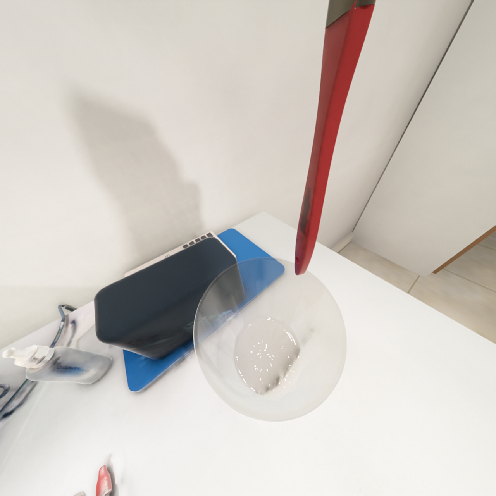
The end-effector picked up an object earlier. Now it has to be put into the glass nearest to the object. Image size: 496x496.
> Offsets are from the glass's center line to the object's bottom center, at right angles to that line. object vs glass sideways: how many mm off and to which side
17 mm, right
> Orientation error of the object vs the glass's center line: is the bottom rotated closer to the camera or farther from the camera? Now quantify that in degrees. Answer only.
closer, 1.4°
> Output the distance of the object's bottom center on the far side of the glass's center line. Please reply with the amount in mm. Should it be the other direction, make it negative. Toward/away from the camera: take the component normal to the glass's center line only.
29
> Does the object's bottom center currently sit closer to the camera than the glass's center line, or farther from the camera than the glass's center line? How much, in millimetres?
farther, 29 mm
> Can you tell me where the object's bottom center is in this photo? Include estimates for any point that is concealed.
(298, 273)
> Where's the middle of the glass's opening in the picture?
(265, 311)
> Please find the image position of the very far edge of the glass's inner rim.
(276, 259)
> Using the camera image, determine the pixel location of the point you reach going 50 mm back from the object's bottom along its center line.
(311, 205)
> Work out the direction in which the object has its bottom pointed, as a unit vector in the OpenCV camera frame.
[0.12, 0.72, 0.68]
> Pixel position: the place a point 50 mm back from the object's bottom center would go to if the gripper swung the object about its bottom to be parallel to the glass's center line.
(316, 207)
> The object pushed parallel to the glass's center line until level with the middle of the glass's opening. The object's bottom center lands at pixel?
(298, 274)
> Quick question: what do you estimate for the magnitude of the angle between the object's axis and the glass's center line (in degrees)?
2.4°
